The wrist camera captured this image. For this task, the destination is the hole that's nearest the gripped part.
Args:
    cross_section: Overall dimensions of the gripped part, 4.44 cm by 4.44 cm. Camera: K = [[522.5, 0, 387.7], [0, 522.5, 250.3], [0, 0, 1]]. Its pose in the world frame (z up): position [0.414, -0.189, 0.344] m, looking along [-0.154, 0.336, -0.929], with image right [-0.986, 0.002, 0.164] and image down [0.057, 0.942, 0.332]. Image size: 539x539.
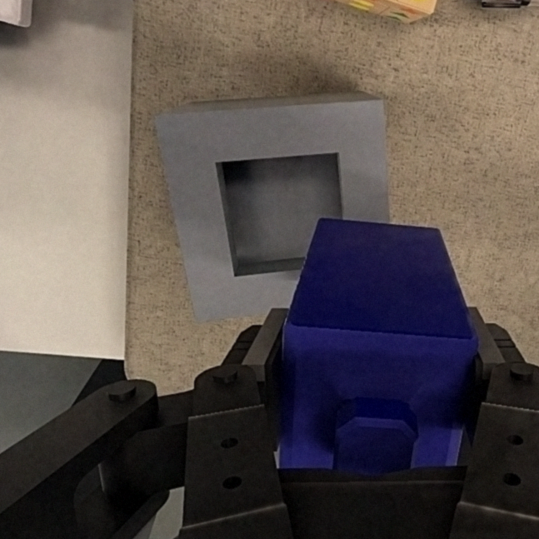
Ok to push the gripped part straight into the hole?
No. Tilt the gripped part's tail end 8 deg right, pivoting on its leading end. Roll it 9 deg counterclockwise, as seen from its tail end. Move the gripped part 30.2 mm left and 19.9 mm closer to the camera. Then push it straight in.
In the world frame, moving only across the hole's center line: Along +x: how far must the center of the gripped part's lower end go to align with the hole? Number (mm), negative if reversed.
+32.3
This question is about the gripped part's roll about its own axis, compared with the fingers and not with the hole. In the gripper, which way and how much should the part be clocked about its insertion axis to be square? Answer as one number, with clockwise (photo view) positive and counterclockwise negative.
-6°
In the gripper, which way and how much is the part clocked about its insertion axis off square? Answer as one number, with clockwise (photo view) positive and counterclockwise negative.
6°
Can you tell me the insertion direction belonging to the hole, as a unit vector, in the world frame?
[0.00, 0.00, -1.00]
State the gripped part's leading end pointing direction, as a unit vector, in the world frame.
[-0.14, -0.03, -0.99]
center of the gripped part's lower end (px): x=374, y=278
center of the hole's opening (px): x=285, y=215
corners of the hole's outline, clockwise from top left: x=214, y=161, x=339, y=151, x=349, y=264, x=234, y=277
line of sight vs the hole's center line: 16 deg
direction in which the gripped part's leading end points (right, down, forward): [-0.02, -0.36, 0.93]
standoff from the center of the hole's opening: 34.7 mm
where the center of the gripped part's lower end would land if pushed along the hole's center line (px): x=363, y=247
